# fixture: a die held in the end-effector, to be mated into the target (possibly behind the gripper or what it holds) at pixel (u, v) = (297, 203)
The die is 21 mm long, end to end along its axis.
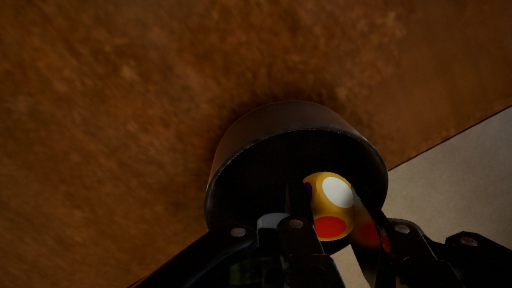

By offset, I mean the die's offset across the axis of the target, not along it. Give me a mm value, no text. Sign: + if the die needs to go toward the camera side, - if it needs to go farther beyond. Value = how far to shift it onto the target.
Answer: -7.0
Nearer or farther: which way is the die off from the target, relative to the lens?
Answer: Nearer
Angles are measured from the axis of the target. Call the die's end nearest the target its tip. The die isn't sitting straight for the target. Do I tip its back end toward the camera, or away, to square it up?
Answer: Toward
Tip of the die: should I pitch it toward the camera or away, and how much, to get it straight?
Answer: Away, 9°
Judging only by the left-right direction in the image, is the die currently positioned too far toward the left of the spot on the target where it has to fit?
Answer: No
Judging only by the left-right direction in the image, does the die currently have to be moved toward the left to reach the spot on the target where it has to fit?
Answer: Yes
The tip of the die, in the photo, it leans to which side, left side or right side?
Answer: right
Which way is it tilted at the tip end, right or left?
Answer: right
